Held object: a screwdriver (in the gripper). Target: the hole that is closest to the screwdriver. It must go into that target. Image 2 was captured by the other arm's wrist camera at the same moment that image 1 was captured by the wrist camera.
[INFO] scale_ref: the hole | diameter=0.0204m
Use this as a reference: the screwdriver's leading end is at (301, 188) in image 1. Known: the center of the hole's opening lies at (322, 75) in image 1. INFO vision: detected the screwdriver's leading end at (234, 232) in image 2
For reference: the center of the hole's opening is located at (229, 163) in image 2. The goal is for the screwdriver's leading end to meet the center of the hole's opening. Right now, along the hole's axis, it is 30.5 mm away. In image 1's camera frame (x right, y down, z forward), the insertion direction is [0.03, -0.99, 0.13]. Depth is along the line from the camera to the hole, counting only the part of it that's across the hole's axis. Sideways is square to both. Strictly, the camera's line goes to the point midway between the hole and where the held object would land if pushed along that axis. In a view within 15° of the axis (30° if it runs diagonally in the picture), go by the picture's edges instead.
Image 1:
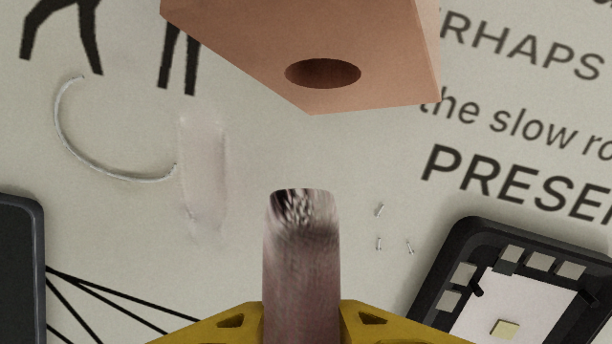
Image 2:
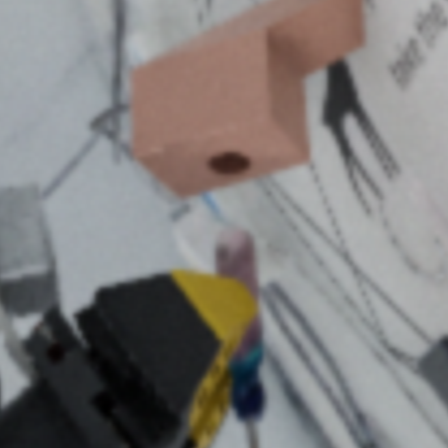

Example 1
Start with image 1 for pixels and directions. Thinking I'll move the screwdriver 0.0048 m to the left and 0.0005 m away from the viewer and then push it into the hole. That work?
Not yet. That move goes the wrong way. Swing the screwdriver's back end 3 degrees away from the viewer, pivoting on its leading end. Move the screwdriver 0.0048 m to the right and 0.0005 m away from the viewer. Then slide it straight in.
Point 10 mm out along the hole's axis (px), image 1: (321, 111)
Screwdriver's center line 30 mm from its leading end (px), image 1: (301, 312)
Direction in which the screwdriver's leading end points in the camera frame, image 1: [0.00, -0.98, 0.17]
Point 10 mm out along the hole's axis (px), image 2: (231, 184)
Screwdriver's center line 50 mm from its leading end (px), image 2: (242, 343)
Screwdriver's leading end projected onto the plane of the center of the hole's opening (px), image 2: (229, 168)
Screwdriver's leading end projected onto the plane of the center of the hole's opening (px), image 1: (304, 74)
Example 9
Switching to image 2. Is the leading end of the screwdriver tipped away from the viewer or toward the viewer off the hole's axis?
Away
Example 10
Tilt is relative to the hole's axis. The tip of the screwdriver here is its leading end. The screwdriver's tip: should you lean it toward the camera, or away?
toward
